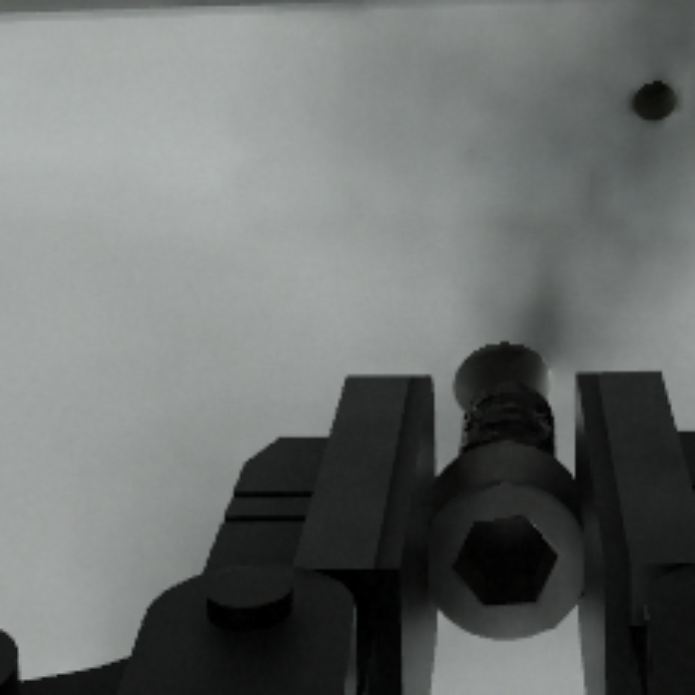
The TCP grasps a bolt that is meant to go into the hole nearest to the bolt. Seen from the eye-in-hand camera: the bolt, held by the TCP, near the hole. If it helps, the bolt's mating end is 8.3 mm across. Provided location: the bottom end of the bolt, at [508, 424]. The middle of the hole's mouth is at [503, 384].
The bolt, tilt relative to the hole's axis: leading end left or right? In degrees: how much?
right, 4°

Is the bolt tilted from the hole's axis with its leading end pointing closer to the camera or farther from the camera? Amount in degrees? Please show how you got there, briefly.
If it were straight, the bolt would be seen about 37° from end-on
It's seen about 21° from end-on
Its back end leans 37 - 21 = 16° closer to the camera, so its leading end points farther from the camera
Answer: farther, 16°

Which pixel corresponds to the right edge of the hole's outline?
[550, 377]

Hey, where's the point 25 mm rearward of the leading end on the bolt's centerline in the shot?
[505, 543]

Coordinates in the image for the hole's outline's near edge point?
[497, 344]

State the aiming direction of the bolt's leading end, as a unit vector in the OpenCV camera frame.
[0.01, -0.13, 0.99]

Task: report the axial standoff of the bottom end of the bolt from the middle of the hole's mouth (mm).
6.5 mm

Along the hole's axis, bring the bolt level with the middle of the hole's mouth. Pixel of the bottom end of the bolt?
[502, 381]

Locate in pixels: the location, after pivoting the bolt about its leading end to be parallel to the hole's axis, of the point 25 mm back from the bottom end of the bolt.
[536, 621]

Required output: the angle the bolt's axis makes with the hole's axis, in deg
17°
